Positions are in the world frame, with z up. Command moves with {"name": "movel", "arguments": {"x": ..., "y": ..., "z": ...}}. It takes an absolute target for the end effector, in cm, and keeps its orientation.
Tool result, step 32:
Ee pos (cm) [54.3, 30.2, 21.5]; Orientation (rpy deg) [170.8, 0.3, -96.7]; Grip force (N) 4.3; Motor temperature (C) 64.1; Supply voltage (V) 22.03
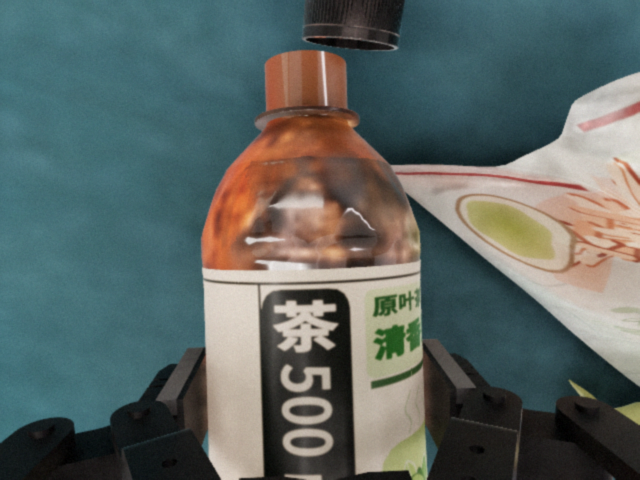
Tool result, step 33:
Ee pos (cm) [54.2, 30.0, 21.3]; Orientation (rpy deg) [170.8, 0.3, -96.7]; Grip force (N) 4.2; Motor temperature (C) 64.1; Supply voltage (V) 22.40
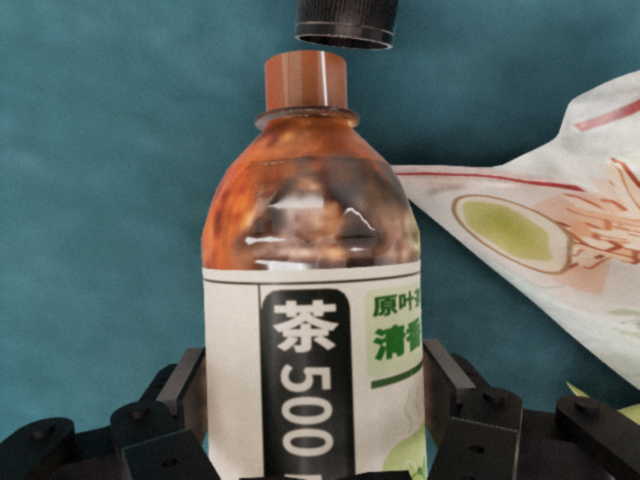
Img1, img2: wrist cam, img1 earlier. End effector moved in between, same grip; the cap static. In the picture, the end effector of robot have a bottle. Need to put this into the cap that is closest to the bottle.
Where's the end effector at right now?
[54.2, 30.0, 21.3]

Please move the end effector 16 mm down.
{"name": "movel", "arguments": {"x": 54.2, "y": 30.0, "z": 19.7}}
